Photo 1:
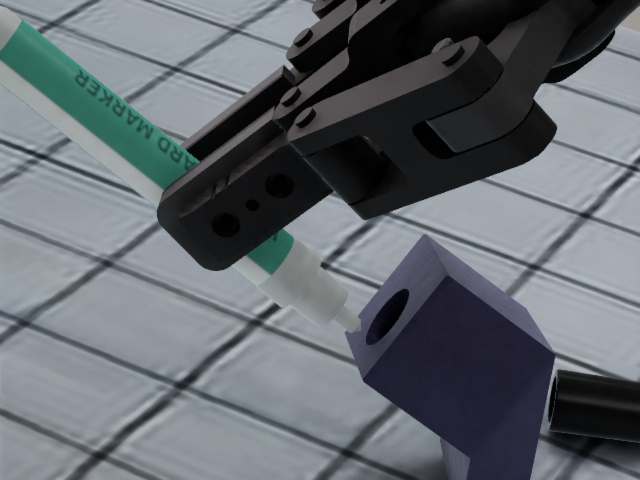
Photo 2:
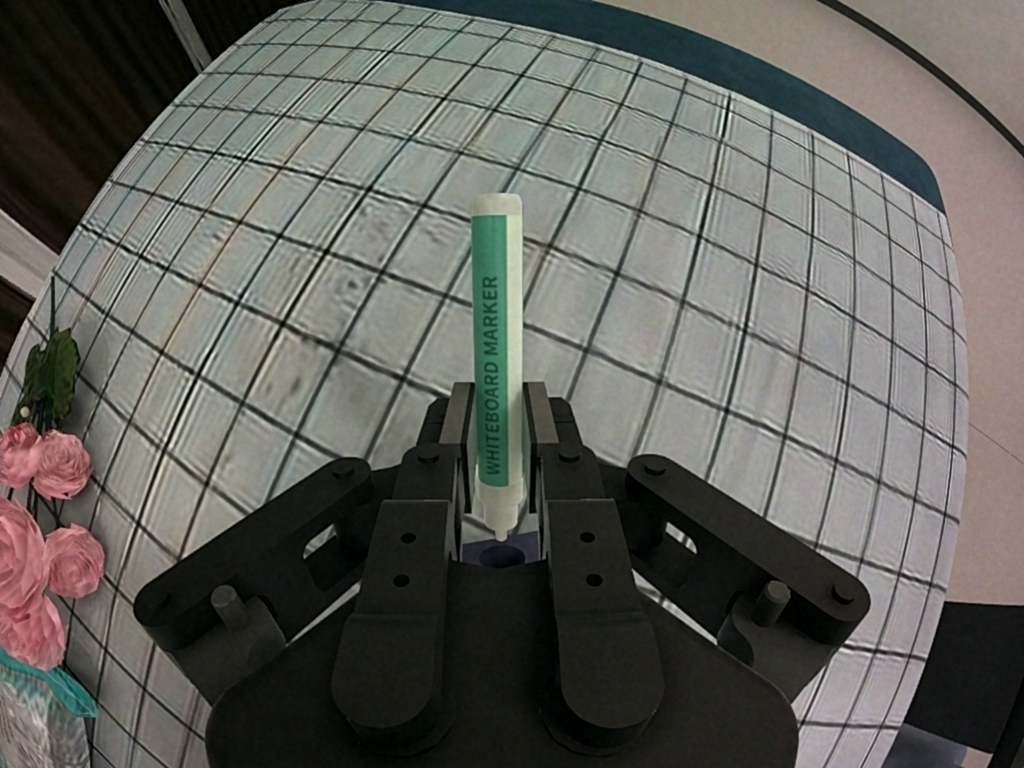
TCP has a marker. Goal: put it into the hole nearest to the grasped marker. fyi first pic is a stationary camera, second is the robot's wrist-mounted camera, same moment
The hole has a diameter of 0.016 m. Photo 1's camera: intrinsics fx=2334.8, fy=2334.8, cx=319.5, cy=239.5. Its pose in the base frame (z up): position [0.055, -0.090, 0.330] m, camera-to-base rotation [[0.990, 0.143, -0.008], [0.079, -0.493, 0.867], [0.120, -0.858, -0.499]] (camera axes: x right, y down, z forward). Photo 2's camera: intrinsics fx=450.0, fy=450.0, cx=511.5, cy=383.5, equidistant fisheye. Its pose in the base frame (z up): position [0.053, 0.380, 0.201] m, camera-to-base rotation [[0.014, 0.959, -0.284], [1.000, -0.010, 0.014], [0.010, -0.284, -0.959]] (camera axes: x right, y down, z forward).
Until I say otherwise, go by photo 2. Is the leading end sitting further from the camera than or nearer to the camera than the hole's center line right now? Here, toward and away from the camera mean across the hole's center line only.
further

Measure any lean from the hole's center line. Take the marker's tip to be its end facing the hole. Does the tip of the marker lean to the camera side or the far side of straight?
It leans to the far side, by 3.0°.

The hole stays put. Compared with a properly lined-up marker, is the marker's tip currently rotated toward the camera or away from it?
The tip is rotated 3.0° away from the camera.

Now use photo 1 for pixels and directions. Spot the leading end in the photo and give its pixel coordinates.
(361, 330)

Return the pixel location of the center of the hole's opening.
(387, 316)

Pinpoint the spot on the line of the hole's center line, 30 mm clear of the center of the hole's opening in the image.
(287, 244)

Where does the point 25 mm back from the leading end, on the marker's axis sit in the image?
(281, 267)

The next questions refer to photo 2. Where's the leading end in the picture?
(501, 541)

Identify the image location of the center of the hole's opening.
(502, 558)

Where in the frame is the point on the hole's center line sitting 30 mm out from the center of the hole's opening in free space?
(500, 482)

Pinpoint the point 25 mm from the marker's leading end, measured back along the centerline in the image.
(500, 482)

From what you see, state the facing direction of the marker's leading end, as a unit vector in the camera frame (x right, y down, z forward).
[0.00, 0.95, 0.31]

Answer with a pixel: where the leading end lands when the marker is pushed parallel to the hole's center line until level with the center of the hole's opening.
(501, 546)

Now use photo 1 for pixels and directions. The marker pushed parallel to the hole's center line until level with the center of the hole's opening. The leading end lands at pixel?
(368, 336)

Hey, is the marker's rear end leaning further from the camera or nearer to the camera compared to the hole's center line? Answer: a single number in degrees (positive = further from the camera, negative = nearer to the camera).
-1.4

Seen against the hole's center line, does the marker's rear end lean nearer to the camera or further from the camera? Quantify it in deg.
1.4° nearer
